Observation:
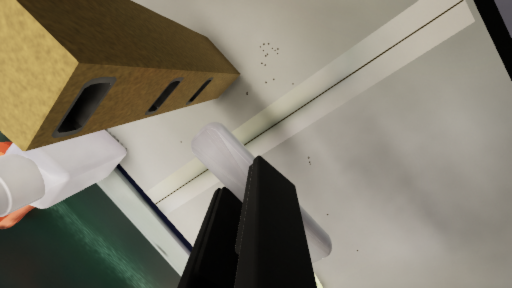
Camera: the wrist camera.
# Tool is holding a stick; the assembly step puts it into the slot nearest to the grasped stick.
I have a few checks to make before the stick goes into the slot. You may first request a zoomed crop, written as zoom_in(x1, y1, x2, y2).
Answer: zoom_in(70, 0, 270, 200)
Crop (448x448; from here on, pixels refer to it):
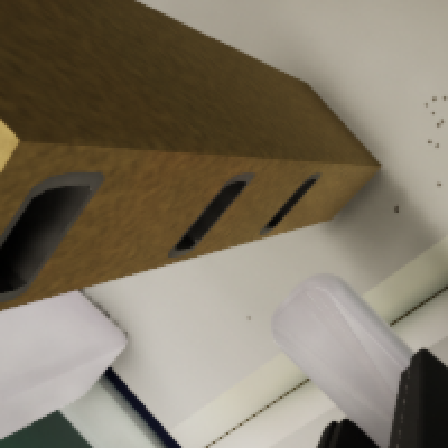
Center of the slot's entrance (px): (209, 216)
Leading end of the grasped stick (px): (290, 292)
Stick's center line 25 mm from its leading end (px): (373, 379)
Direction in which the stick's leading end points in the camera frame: [-0.68, -0.72, -0.12]
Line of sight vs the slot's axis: 72°
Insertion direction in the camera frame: [-0.68, -0.72, -0.11]
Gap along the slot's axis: 25.5 mm
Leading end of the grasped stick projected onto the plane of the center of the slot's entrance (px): (199, 199)
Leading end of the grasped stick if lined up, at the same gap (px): (291, 299)

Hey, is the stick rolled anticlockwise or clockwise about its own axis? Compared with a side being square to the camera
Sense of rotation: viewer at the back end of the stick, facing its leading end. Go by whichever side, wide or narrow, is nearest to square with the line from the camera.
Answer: Anticlockwise

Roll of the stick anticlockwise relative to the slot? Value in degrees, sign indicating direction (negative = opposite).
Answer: 5

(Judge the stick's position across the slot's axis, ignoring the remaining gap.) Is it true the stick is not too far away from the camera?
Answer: Yes
